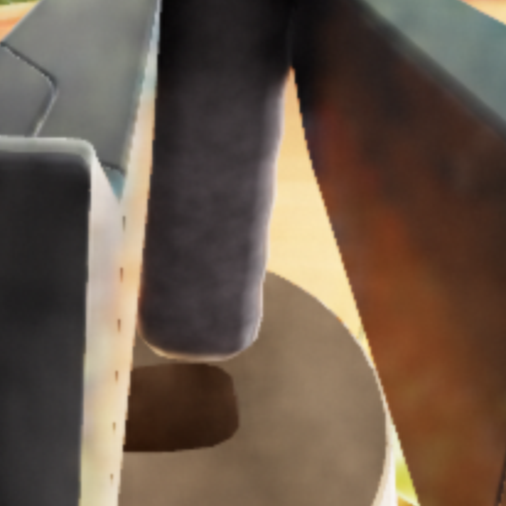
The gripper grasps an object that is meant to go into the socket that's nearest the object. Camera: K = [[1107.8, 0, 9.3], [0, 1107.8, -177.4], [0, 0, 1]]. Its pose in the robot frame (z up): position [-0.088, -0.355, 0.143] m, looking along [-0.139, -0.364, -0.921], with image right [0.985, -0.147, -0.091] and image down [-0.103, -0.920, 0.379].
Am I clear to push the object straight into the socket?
Not yet. Swing the object's back end 10° left, pivoting on its leading end. Move the object 4.1 mm left and 1.4 mm towards the camera. Then slide it straight in.
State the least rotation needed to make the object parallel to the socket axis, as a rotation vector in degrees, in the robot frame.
[-1, 0, 10]
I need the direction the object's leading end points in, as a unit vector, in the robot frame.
[-0.15, -0.99, -0.01]
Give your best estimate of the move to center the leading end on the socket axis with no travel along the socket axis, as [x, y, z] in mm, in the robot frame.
[-4.0, -0.1, 1.7]
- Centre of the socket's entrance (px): (165, 406)
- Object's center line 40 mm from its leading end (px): (220, 49)
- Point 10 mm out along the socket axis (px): (154, 341)
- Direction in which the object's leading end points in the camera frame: [-0.01, 0.92, 0.39]
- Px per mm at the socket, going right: 8.7
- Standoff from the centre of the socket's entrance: 7.3 mm
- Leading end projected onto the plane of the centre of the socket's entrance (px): (199, 392)
